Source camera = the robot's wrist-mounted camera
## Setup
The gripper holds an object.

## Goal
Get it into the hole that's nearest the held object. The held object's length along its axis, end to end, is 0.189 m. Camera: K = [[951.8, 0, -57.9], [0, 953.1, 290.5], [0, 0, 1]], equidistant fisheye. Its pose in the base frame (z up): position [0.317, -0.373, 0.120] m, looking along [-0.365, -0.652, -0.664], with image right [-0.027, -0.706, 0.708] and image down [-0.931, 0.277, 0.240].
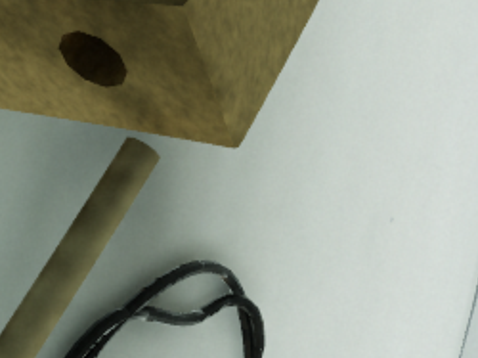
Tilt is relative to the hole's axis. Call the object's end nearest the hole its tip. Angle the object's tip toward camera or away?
away

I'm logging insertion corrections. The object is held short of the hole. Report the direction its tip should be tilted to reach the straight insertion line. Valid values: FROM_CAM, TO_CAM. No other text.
FROM_CAM

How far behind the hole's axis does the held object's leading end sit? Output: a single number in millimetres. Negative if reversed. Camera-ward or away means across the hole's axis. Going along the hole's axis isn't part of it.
+3

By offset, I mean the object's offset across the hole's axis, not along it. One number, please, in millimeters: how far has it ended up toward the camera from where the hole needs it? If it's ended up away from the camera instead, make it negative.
-3 mm

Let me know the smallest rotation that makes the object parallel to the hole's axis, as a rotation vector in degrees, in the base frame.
[7, 6, -12]

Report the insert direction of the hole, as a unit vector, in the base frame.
[0.60, -0.80, 0.00]

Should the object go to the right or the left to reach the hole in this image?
The left

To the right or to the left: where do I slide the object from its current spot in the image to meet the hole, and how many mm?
To the left, 10 mm
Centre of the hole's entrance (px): (92, 59)
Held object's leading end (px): (143, 148)
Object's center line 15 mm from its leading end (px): (69, 264)
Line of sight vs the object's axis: 74 deg
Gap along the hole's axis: 4 mm
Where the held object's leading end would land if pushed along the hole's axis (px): (157, 125)
